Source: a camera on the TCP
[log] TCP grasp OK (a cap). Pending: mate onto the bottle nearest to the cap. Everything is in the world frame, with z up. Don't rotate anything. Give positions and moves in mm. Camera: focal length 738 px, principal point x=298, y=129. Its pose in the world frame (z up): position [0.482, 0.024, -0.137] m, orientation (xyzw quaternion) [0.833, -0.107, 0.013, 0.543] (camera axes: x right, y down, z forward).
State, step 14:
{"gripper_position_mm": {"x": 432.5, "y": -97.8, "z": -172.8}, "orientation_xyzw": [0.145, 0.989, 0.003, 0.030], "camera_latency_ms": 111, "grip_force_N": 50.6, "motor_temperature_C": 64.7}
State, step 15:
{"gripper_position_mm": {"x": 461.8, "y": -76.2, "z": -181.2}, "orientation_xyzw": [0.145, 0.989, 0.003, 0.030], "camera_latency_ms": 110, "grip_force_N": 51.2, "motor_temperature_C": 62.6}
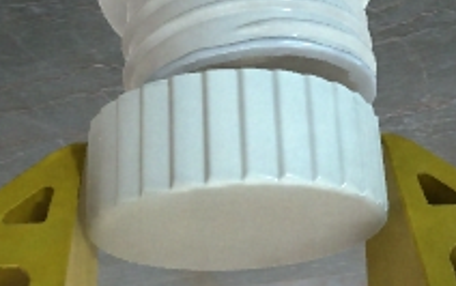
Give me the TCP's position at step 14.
{"x": 432.5, "y": -97.8, "z": -172.8}
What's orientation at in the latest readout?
[0.145, 0.989, 0.003, 0.030]
